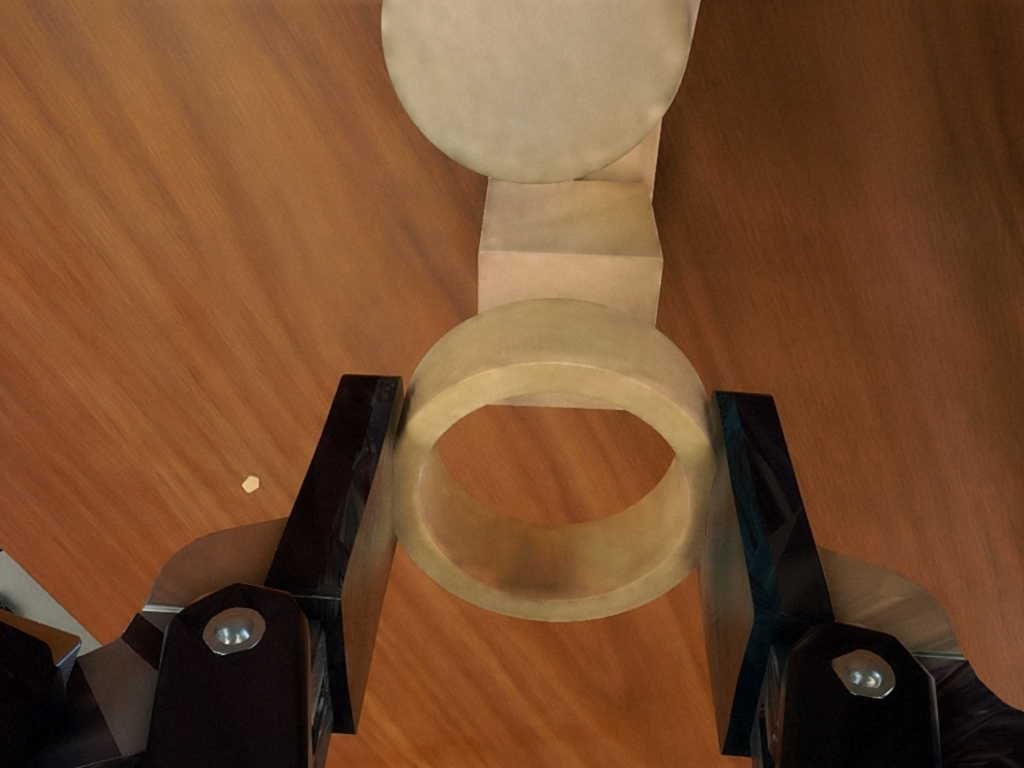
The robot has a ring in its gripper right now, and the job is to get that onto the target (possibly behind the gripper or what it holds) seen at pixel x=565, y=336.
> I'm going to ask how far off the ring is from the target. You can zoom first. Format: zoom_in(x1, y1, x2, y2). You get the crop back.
zoom_in(290, 170, 820, 700)
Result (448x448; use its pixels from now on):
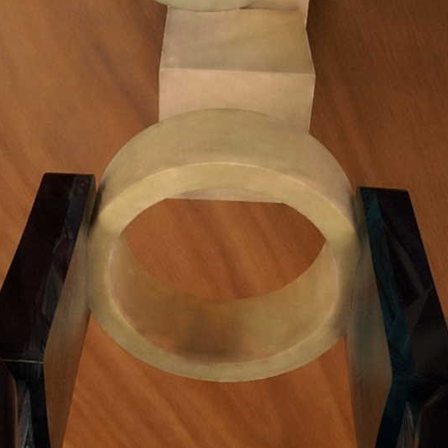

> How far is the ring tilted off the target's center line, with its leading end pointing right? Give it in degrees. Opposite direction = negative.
1

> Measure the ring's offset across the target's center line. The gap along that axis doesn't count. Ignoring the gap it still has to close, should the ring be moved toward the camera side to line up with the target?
No

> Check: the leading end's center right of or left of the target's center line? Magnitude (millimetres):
left, 1.6 mm
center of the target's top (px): (233, 140)
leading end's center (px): (224, 219)
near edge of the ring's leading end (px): (222, 105)
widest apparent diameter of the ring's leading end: 260 px
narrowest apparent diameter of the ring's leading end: 208 px
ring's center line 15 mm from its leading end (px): (222, 283)
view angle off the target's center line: 31°
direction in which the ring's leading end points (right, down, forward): [0.06, -0.56, 0.83]
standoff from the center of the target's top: 28.8 mm
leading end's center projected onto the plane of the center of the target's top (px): (224, 126)
